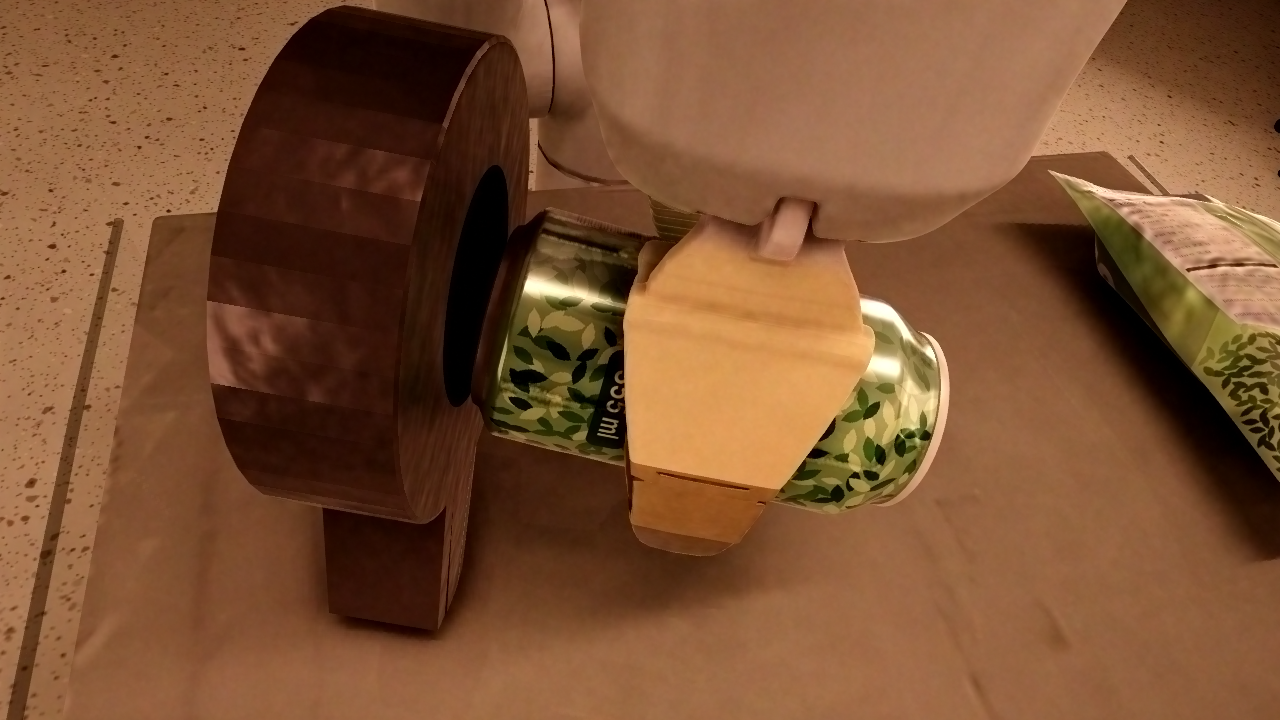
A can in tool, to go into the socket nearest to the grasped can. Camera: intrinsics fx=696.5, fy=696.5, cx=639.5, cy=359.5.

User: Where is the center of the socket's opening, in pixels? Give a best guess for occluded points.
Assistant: (480, 288)

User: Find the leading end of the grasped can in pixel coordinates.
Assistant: (495, 314)

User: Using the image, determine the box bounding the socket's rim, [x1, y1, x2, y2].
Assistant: [443, 166, 508, 407]

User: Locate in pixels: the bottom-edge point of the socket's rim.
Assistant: (459, 407)

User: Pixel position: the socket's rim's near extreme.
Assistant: (450, 280)

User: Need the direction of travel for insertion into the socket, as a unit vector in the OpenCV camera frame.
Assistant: [-0.98, -0.18, -0.04]

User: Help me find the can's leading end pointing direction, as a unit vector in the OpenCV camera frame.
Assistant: [-0.96, -0.25, -0.11]

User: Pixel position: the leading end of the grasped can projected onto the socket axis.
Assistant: (497, 291)

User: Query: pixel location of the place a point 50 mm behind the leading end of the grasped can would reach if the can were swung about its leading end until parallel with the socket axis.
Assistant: (670, 346)

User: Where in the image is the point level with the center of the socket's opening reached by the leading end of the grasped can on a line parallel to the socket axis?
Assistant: (477, 311)

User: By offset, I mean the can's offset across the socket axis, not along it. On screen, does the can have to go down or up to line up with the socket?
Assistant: Up

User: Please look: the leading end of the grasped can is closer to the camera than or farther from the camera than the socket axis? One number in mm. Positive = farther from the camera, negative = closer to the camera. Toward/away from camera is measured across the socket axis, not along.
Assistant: 2

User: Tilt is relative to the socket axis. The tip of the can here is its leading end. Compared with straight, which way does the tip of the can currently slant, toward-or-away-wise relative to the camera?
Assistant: Toward the camera

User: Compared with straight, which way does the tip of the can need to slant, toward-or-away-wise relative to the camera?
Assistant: Away from the camera

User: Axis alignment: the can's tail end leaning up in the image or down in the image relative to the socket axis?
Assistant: down

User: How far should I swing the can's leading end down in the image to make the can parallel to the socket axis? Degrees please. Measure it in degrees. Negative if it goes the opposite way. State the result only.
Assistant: 4
